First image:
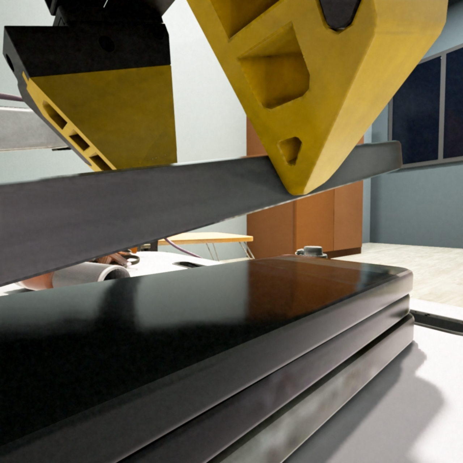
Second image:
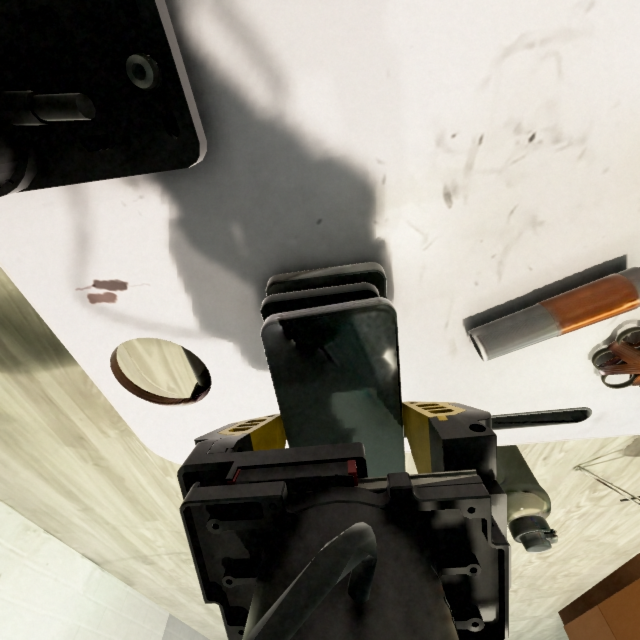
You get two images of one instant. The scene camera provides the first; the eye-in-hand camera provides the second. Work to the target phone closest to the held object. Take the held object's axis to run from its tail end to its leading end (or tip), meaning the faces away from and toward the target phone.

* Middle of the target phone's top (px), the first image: x=235, y=281
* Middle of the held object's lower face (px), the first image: x=217, y=206
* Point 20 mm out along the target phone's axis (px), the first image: x=235, y=226
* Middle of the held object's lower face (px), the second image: x=342, y=413
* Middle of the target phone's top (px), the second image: x=335, y=387
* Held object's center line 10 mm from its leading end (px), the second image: x=342, y=423
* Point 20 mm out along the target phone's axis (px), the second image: x=336, y=409
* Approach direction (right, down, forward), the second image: [0.00, -0.58, 0.81]
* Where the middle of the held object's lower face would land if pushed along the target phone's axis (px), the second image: x=339, y=382
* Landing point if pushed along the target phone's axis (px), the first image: x=218, y=282

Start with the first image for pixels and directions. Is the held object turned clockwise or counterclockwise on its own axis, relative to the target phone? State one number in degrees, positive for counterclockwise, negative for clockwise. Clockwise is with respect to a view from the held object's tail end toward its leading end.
-0.9

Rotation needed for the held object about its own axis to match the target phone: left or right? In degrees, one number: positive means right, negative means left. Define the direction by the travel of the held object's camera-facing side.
0.9

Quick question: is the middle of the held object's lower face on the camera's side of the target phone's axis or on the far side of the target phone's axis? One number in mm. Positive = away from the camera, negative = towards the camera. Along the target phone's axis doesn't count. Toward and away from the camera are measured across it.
-0.2

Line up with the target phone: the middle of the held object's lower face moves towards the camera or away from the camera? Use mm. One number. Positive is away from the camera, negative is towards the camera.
0.2

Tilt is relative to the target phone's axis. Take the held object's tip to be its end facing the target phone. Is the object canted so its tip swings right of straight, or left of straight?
Right

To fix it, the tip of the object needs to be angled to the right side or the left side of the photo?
It needs to be angled to the left side.

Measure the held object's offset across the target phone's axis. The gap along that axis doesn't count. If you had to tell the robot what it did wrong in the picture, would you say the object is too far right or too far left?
I'd say it's too far left.

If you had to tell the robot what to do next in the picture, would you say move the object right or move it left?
I'd say move it right.

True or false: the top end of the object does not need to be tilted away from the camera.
False
